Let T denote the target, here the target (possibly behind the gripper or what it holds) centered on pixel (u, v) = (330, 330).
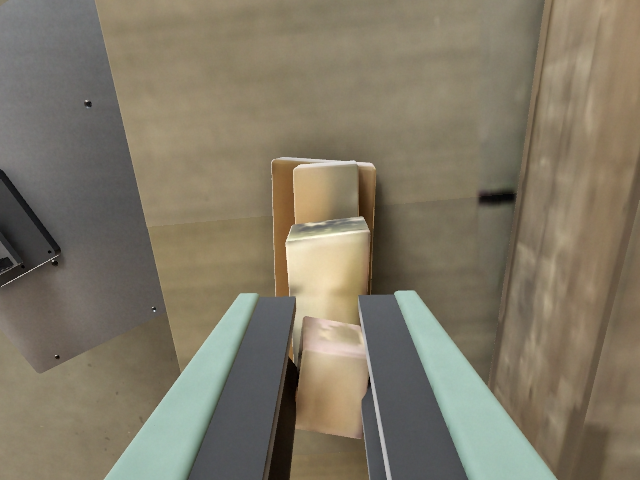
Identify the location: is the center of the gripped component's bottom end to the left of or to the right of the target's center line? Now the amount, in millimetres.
0 mm

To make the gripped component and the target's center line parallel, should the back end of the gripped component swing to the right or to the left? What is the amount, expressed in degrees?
0°

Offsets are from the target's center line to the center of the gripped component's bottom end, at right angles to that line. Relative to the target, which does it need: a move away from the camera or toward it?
toward

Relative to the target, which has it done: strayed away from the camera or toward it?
away

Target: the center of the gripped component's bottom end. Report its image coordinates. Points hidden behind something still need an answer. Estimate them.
(330, 358)

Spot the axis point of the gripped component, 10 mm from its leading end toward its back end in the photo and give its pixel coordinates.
(330, 388)

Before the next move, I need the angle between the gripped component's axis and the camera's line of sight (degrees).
34

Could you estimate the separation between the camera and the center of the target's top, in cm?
8.7 cm

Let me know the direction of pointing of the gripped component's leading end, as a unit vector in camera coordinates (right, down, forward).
[0.02, -0.28, 0.96]

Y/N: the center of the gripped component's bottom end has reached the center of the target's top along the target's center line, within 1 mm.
no

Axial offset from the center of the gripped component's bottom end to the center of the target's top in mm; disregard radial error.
3 mm

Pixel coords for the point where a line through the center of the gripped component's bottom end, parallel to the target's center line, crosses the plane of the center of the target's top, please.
(330, 351)

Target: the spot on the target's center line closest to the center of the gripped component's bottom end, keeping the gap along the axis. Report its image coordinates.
(330, 337)
